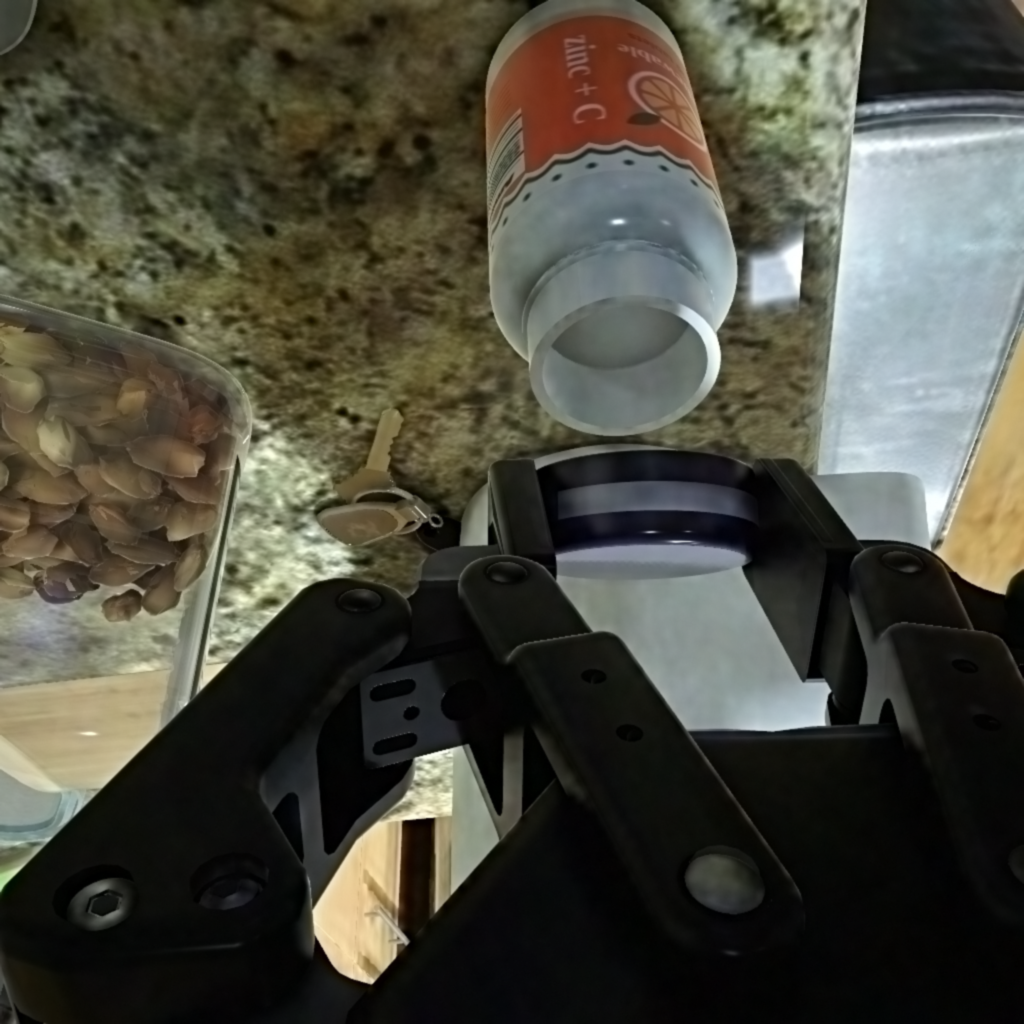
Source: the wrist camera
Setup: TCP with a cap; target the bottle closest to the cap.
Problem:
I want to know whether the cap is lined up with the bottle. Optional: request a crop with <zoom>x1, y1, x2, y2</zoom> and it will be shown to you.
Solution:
<zoom>420, 180, 880, 640</zoom>
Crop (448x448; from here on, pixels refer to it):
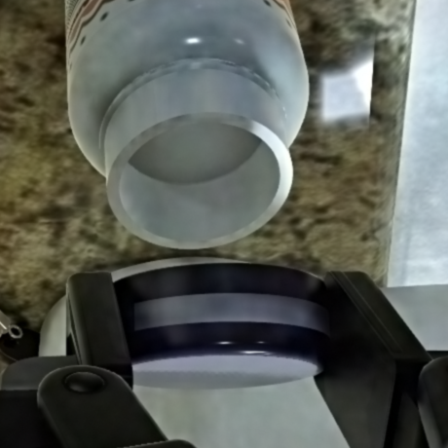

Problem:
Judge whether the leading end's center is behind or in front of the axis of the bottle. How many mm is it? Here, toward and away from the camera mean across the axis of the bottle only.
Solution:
1.9 mm behind

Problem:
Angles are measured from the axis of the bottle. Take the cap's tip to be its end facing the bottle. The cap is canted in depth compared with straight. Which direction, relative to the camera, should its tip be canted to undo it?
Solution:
Away from the camera

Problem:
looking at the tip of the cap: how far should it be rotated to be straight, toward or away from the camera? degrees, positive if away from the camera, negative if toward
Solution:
+26°

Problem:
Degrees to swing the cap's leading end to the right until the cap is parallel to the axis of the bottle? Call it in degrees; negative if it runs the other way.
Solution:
-6

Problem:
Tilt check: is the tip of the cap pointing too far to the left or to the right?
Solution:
right

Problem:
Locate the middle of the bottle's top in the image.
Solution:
(199, 185)

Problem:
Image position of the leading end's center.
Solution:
(211, 292)

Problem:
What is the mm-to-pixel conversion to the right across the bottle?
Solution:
5.2

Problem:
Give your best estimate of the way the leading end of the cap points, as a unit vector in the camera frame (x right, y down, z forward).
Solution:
[-0.01, -0.98, 0.22]

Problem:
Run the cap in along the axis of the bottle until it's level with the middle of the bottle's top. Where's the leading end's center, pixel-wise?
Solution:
(198, 193)

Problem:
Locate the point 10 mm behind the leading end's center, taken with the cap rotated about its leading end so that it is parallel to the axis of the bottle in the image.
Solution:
(218, 336)
